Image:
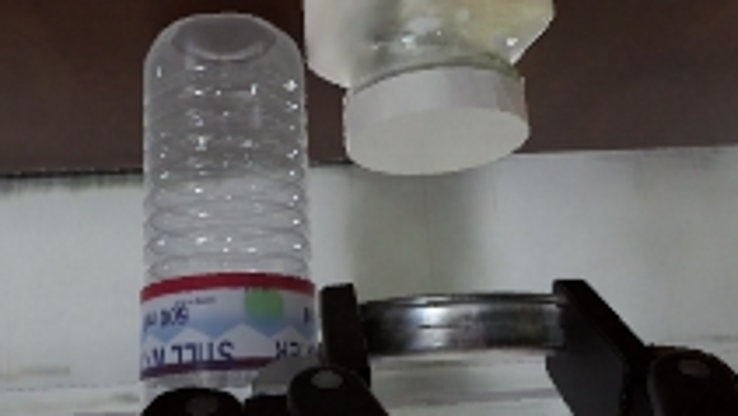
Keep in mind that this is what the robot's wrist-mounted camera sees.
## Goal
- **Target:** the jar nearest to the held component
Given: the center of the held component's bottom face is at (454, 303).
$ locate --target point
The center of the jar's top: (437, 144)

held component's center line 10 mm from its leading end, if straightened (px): (459, 352)
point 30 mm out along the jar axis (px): (451, 282)
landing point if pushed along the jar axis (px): (437, 147)
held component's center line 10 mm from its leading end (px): (457, 353)
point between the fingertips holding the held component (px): (449, 317)
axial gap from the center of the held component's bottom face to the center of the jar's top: 34 mm
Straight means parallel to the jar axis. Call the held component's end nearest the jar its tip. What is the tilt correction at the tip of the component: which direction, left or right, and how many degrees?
Left, 3°
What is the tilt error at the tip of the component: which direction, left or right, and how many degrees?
Right, 3°
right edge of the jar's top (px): (529, 134)
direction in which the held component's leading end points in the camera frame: [-0.02, -0.98, 0.22]
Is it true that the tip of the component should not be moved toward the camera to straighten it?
Yes
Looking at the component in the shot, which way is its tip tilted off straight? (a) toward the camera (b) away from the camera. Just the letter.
a
